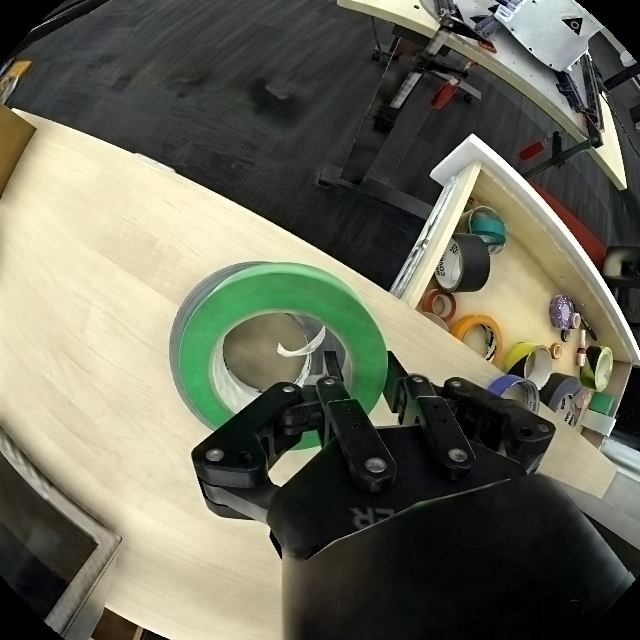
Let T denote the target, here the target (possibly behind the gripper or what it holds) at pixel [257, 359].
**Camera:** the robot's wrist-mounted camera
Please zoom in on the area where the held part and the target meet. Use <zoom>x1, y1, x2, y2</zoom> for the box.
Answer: <zoom>150, 190, 500, 540</zoom>
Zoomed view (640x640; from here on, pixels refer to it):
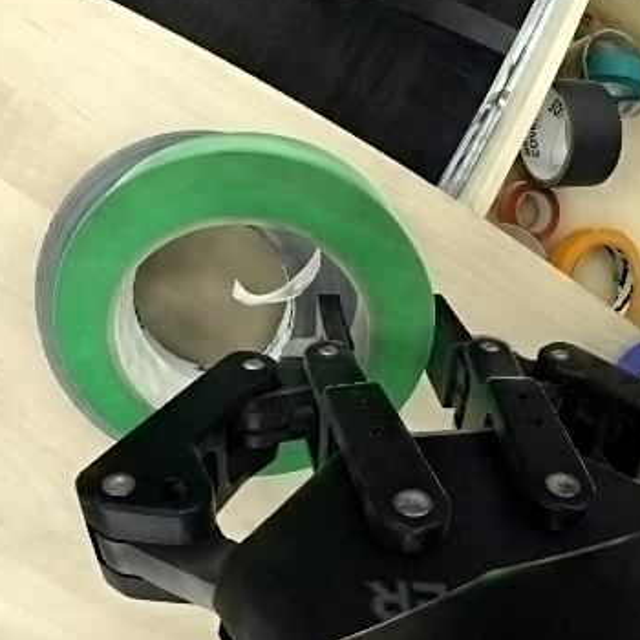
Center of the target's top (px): (197, 309)
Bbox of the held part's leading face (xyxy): [77, 133, 415, 431]
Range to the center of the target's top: 20.3 cm
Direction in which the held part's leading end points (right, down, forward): [-0.04, -0.37, 0.93]
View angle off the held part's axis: 29.6 degrees
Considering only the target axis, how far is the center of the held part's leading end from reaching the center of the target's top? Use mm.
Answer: Unclear from nearly end-on: probably 17 to 38 mm. A side view would help.
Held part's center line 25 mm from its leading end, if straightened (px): (238, 320)
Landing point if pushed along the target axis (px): (244, 293)
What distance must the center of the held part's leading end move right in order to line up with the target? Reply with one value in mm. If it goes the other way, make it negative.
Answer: -18.6
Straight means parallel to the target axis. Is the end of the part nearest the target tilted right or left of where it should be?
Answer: right
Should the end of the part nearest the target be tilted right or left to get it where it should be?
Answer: left
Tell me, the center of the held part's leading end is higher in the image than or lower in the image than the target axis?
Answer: Higher
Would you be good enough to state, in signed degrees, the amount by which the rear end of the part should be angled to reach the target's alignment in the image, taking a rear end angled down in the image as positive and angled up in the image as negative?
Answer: -19.0°
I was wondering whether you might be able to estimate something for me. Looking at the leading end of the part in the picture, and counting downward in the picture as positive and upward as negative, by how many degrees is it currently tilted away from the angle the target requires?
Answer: -19.0°
